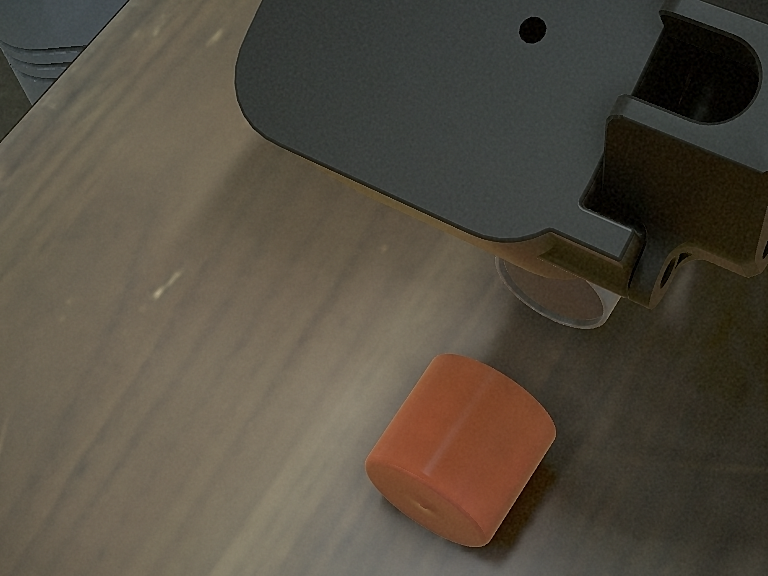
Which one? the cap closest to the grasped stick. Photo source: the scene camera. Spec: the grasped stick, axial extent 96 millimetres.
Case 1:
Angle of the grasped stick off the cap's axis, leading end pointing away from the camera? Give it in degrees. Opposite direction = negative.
0
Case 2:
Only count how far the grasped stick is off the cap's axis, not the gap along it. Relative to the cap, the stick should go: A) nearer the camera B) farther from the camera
B
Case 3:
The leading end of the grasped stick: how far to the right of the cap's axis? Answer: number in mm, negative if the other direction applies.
-3
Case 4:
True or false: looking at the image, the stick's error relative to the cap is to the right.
False
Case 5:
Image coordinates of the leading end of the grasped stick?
(550, 288)
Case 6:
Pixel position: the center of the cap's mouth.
(493, 399)
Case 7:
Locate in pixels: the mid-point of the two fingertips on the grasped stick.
(675, 134)
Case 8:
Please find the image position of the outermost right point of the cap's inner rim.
(550, 437)
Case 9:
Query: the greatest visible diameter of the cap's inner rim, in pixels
135 px
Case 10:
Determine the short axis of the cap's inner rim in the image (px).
49 px
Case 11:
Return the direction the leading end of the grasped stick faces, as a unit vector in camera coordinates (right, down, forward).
[-0.53, 0.75, -0.38]
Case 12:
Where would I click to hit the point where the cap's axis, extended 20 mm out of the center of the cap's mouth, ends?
(545, 319)
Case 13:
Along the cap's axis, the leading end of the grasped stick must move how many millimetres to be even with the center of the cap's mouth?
23 mm
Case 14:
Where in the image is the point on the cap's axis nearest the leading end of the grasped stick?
(553, 307)
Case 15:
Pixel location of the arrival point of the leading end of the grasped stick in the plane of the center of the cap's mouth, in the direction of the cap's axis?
(488, 381)
